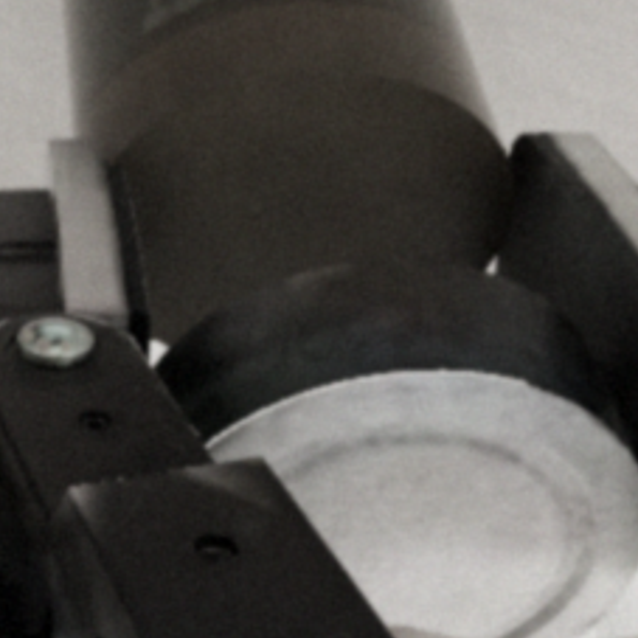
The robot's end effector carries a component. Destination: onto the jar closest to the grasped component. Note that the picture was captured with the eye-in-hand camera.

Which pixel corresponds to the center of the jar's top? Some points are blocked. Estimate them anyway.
(295, 230)
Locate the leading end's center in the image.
(359, 437)
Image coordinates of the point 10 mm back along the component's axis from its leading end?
(384, 532)
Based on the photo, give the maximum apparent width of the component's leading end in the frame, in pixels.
485
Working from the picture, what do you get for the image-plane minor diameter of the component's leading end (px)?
319
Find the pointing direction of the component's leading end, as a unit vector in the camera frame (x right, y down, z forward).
[-0.04, -0.60, 0.80]
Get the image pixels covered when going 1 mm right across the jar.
10.9
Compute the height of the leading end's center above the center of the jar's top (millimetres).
22.2
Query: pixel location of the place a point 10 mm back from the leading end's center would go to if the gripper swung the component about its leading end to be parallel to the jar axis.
(382, 542)
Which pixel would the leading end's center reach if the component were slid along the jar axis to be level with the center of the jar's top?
(317, 239)
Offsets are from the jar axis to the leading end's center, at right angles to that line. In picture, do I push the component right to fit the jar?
No
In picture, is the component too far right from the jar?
Yes
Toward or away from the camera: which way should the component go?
Toward the camera
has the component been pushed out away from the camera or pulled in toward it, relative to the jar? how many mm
pushed out away from the camera, 1.9 mm
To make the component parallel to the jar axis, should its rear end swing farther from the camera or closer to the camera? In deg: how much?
7° farther
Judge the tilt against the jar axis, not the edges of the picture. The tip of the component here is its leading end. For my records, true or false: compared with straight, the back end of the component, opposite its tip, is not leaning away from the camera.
True
